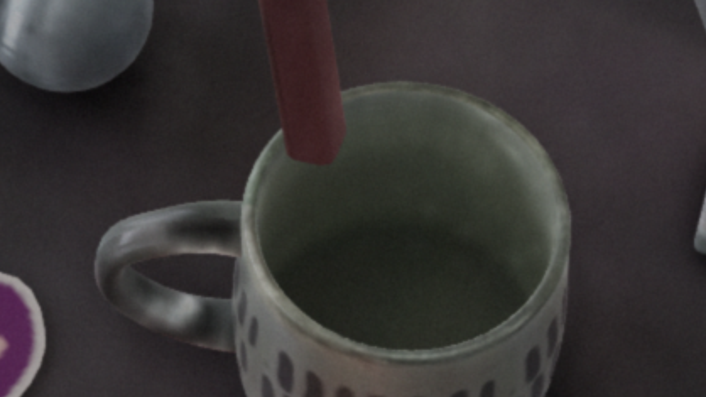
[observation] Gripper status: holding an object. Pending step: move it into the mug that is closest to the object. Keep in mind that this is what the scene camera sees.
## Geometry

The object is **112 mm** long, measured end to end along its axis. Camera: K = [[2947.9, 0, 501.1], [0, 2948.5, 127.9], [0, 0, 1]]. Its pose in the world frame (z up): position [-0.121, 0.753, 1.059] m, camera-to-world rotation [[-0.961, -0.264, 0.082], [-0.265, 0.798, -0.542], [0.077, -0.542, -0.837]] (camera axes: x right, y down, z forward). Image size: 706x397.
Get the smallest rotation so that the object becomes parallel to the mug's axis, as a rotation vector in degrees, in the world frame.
[-1, -8, 0]
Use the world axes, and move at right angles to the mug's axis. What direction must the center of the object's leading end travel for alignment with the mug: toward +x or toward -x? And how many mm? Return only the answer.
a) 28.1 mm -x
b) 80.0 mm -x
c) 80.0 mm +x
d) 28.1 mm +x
a
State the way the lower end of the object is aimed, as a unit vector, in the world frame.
[-0.13, 0.01, -0.99]
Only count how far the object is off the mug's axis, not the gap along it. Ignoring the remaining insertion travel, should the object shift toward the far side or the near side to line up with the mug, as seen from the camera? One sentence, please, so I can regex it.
It should shift toward the near side.
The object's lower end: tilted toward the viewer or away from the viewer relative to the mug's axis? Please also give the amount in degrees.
2 degrees toward
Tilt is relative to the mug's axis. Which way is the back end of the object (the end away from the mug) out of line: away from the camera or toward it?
Away from the camera
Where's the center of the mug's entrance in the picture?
(407, 217)
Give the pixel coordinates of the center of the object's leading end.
(316, 139)
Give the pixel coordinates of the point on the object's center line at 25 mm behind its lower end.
(307, 86)
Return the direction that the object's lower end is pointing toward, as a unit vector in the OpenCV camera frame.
[0.05, 0.58, 0.81]
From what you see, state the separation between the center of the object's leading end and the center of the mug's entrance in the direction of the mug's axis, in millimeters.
28.5
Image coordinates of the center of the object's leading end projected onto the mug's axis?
(412, 164)
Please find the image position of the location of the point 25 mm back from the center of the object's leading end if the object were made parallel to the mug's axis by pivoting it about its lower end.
(318, 90)
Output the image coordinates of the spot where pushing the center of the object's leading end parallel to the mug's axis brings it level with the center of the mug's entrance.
(313, 192)
